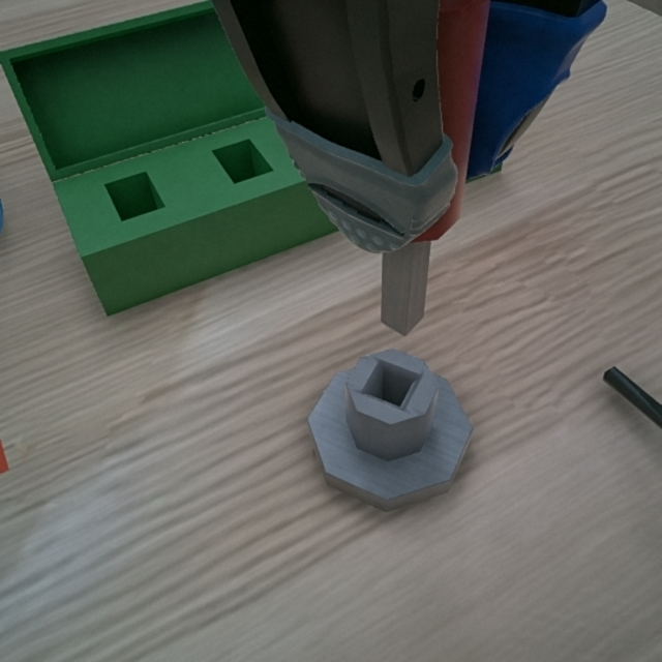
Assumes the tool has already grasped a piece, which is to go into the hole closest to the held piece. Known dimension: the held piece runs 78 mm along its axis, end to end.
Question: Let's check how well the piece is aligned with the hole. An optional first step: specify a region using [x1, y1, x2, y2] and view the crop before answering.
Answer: [290, 230, 520, 460]
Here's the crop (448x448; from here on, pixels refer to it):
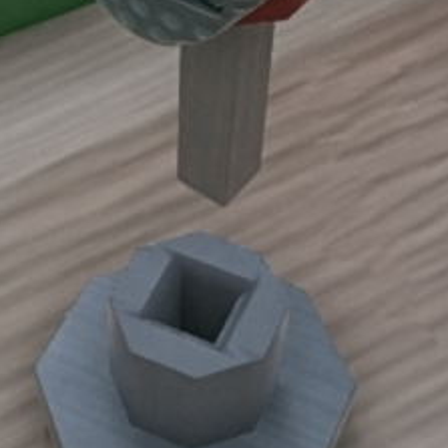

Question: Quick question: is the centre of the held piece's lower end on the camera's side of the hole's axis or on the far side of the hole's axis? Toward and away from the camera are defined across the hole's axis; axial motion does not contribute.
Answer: Camera's side

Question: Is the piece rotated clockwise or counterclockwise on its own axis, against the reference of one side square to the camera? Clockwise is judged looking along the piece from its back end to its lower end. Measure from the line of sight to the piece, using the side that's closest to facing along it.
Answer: Clockwise

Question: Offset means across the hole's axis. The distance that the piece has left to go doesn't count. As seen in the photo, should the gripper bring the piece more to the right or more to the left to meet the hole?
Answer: It should bring it more to the left.

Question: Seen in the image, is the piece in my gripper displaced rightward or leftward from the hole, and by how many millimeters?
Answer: Rightward, 1.5 mm

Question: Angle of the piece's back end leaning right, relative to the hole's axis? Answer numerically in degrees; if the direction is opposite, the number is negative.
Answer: -0.5

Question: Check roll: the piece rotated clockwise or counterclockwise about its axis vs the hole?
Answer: Clockwise

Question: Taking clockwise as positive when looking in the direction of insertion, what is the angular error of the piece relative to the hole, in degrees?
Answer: 12.1°

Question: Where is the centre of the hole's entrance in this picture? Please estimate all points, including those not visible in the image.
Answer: [198, 300]

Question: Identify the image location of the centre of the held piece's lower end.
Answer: [218, 183]

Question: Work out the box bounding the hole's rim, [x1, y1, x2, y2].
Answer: [141, 255, 253, 348]

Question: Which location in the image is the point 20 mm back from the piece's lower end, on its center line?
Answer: [225, 67]

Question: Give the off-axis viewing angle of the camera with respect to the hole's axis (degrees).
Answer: 35.4°

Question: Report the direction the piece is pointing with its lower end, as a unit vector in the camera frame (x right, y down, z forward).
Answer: [0.04, 0.64, 0.76]

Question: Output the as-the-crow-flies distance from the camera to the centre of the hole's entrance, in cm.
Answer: 18.0 cm

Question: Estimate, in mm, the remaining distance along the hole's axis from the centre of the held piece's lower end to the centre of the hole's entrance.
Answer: 27.5 mm

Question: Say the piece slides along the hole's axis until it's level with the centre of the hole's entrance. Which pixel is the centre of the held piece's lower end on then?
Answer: [208, 310]

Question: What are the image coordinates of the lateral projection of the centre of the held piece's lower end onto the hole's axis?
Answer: [206, 173]
